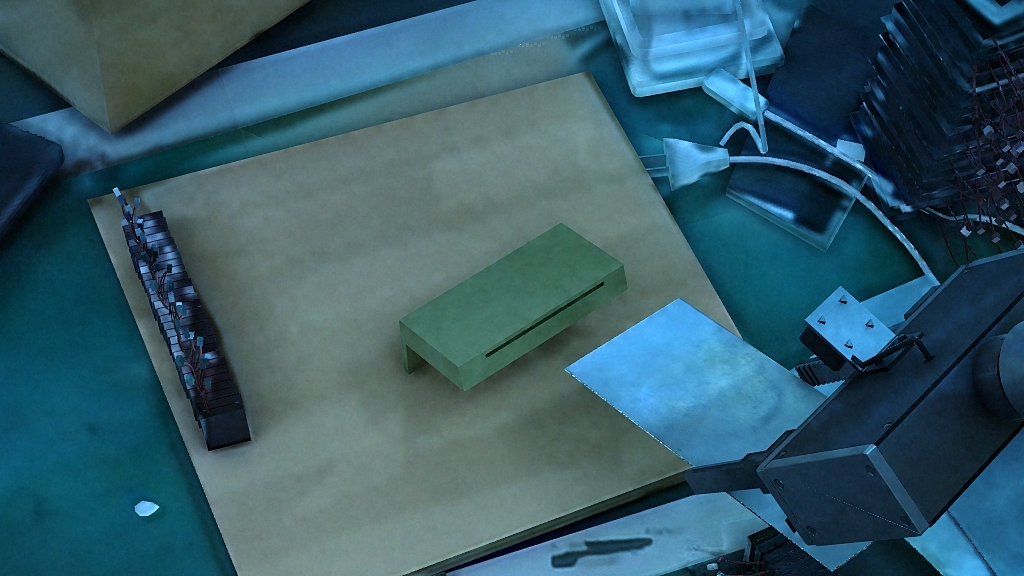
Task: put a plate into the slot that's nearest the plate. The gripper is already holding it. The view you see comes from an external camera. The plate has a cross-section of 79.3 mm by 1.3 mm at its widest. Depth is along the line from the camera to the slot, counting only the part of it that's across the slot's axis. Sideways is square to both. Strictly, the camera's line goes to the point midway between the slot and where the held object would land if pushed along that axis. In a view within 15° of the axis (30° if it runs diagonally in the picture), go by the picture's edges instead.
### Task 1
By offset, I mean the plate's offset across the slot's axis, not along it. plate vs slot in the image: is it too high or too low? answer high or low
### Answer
high
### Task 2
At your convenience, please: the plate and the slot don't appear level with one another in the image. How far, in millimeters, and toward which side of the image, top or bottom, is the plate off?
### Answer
Toward the top, 18 mm
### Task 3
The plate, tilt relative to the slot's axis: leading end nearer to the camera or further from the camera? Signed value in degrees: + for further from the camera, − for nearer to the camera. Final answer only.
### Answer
0
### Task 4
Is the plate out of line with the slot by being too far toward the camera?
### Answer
No
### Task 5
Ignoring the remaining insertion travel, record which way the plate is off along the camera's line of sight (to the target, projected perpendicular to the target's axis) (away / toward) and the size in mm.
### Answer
Away, 26 mm
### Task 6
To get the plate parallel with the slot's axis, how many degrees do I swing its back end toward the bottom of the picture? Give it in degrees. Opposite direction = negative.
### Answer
0
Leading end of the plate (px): (623, 333)
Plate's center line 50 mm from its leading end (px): (682, 375)
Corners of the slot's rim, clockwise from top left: (485, 354), (603, 281), (604, 284), (486, 358)
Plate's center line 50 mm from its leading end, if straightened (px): (683, 375)
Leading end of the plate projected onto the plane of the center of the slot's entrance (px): (591, 311)
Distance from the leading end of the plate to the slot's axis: 32 mm
